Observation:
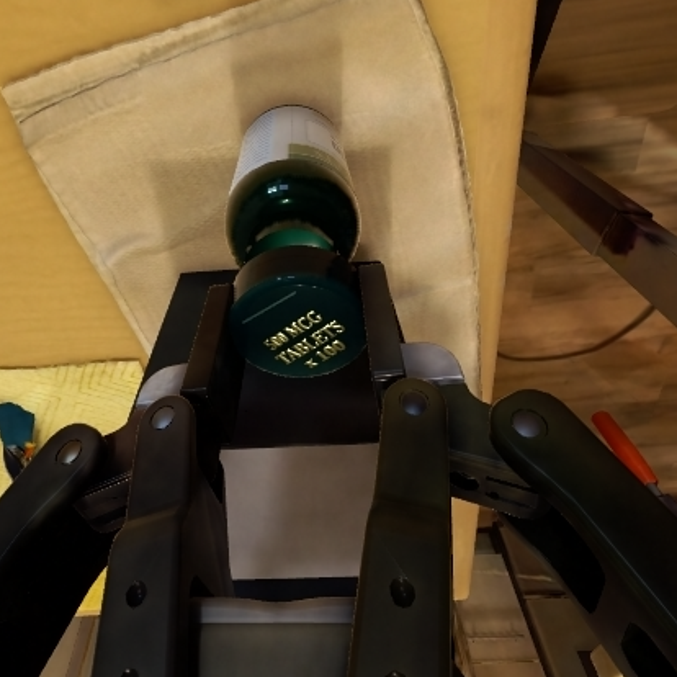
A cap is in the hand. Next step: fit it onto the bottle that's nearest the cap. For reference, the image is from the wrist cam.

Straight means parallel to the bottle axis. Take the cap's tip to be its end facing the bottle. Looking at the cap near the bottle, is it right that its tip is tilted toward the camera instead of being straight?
Yes
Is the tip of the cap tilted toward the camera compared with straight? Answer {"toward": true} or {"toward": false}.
{"toward": true}
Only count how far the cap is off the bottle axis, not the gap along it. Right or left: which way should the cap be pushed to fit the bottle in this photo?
It should be pushed to the left.
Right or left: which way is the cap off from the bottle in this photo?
It's off to the right.
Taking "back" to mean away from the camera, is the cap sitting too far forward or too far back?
too far back
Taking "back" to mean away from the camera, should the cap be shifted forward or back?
forward
